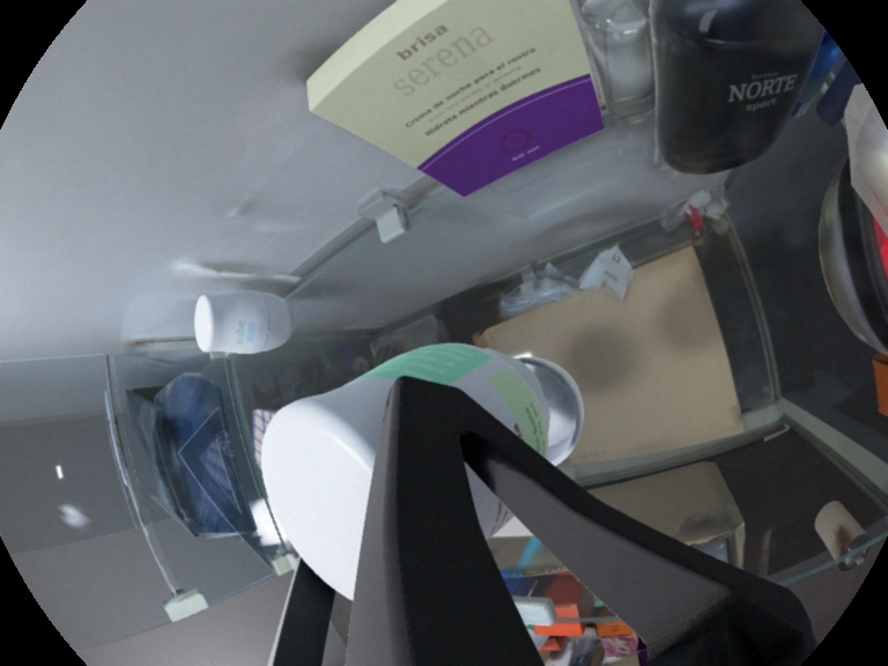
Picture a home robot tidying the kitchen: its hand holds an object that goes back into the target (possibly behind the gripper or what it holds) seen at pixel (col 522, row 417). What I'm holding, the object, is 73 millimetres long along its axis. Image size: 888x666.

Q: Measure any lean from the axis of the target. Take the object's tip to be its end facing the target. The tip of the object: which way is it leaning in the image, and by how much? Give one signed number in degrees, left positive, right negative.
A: 2°
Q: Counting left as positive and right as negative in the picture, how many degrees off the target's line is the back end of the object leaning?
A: -2°
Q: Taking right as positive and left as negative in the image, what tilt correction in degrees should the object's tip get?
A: 2°
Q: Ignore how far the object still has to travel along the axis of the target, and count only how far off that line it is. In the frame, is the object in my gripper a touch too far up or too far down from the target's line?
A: up
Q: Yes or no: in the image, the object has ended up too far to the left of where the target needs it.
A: Yes
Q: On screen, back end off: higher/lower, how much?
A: Lower, 3°
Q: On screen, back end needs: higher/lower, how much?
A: Higher, 3°
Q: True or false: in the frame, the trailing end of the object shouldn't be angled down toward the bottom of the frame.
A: True
